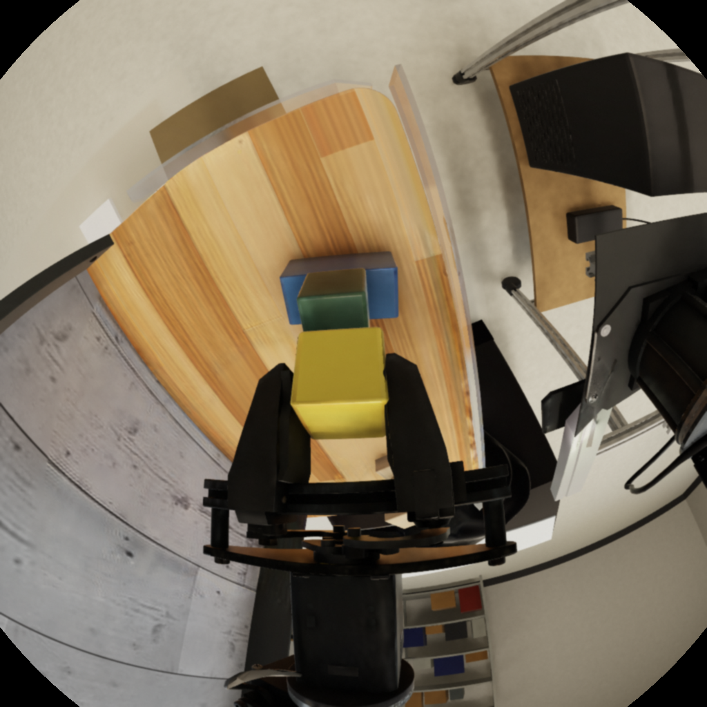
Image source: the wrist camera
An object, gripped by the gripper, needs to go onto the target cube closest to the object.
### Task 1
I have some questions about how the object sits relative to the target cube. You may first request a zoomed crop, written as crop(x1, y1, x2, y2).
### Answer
crop(250, 240, 440, 430)
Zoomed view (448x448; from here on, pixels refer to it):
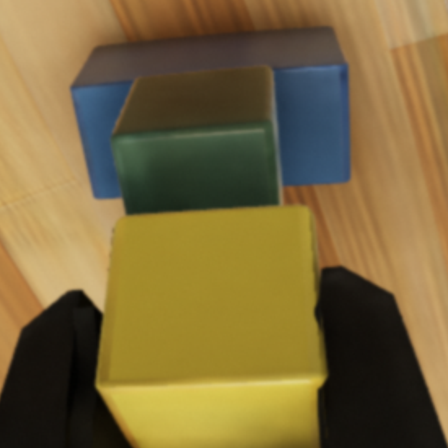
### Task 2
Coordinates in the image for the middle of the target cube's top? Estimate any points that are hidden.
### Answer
(199,204)
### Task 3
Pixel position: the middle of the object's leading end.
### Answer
(222,267)
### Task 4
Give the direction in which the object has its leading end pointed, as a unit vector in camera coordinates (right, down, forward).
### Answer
[-0.01, -0.81, 0.59]
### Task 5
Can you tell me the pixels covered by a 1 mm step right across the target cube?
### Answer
5.5
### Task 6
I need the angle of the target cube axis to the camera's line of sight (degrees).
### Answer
31.2
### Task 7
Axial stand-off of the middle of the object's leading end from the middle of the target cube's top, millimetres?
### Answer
18.8 mm
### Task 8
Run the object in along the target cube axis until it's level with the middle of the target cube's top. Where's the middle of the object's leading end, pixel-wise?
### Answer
(227,206)
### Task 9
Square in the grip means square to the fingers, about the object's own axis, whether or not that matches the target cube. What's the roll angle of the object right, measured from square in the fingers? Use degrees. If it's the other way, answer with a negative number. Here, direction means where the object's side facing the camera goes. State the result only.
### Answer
5.9
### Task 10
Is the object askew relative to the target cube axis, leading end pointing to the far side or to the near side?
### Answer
Near side
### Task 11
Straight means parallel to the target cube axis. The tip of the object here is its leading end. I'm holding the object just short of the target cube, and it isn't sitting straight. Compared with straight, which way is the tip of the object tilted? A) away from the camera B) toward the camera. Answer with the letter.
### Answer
B
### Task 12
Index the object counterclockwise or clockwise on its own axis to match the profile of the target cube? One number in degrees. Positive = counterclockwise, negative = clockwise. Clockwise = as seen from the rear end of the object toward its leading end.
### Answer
0.9
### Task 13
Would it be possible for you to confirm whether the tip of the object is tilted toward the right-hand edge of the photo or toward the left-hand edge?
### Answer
It is tilted toward the left-hand edge.
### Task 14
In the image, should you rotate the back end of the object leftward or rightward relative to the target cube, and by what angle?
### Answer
Leftward, 3.7°
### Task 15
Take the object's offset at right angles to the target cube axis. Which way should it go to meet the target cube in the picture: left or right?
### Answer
Left
